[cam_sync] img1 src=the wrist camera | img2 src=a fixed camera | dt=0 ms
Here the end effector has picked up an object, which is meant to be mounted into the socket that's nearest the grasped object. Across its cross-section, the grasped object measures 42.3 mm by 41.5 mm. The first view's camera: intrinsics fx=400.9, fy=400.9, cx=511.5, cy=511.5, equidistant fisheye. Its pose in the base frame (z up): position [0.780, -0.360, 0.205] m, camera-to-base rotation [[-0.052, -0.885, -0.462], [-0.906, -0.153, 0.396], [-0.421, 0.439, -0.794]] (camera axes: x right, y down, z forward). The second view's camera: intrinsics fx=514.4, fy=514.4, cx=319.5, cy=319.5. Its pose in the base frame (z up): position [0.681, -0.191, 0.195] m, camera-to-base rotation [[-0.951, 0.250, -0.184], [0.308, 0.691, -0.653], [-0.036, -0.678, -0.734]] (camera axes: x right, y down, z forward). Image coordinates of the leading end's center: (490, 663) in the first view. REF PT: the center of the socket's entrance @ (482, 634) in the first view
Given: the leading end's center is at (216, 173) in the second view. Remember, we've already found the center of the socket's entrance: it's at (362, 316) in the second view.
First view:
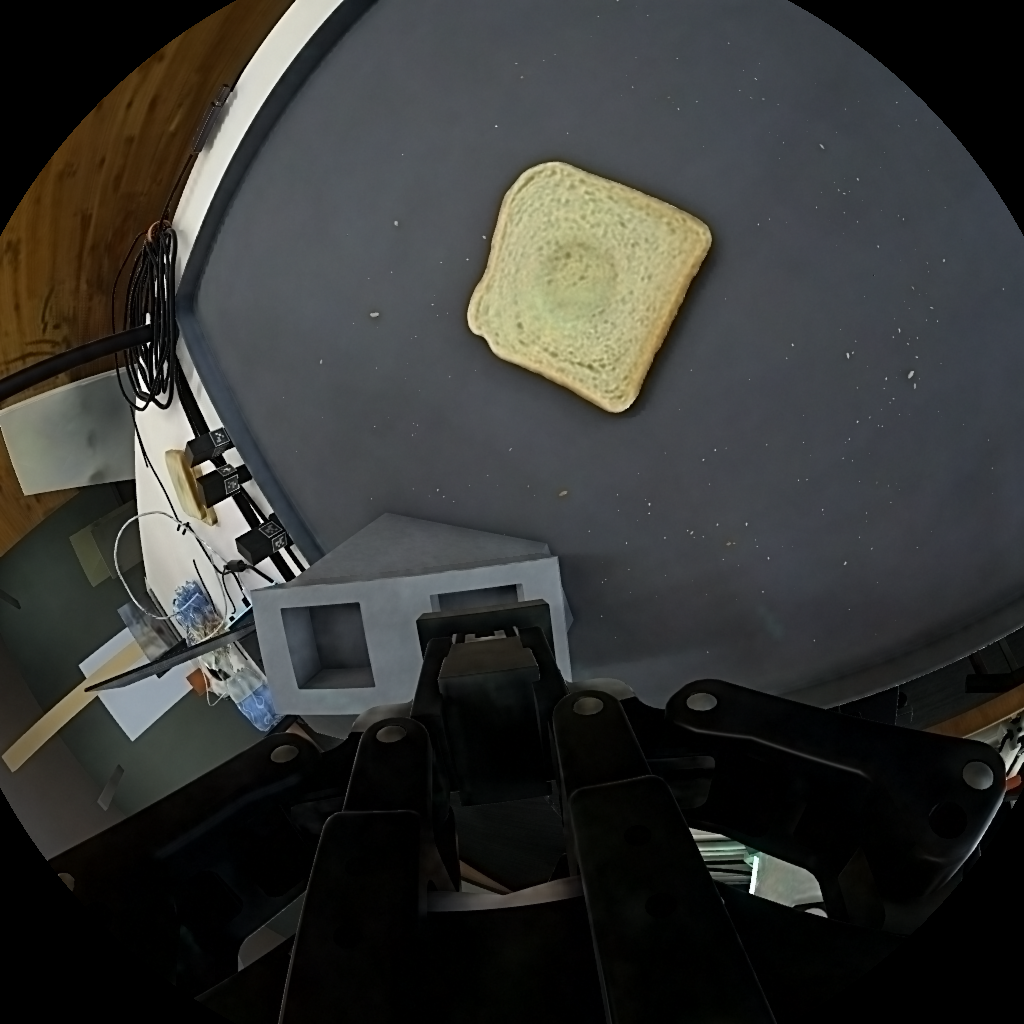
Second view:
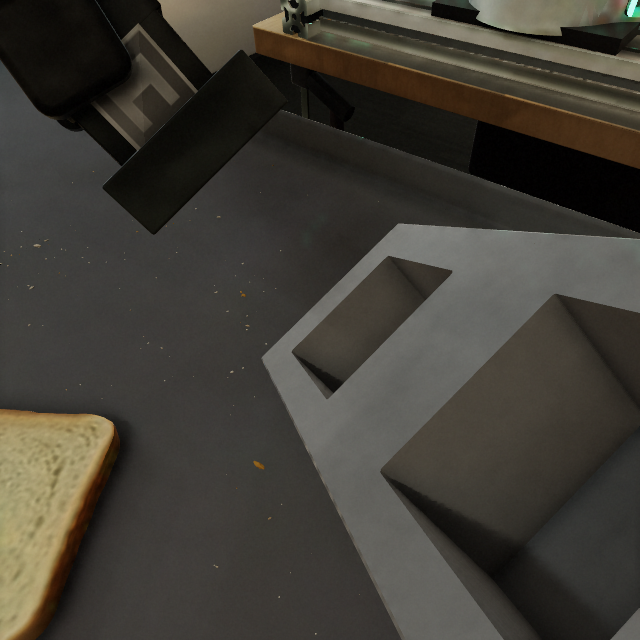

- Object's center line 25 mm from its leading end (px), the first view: (493, 687)
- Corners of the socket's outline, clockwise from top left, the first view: (429, 594), (523, 583), (534, 669), (443, 681)
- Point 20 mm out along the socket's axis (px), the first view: (483, 644)
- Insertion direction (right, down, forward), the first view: [-0.09, 0.07, 0.99]
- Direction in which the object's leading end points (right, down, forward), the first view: [-0.08, 0.09, 0.99]
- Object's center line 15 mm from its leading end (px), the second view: (171, 126)
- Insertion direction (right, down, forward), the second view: [0.66, 0.68, 0.32]
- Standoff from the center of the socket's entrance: 54.5 mm
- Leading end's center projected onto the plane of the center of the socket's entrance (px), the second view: (354, 321)
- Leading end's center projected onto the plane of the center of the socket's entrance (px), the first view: (485, 629)
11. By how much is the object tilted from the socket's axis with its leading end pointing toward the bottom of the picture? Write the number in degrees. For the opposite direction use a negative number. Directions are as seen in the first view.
1
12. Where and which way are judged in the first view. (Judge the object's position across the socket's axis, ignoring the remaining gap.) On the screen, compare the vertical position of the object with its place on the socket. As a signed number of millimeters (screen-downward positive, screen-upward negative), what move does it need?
+2.5 mm
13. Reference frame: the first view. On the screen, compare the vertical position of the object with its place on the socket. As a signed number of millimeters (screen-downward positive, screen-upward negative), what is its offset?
-2.5 mm
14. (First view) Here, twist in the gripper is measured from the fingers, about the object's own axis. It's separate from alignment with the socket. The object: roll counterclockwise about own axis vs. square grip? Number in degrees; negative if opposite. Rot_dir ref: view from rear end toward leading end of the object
0
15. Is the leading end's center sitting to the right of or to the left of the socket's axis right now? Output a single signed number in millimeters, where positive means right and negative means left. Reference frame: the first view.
1.6
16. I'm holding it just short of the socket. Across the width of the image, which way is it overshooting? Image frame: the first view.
To the right.
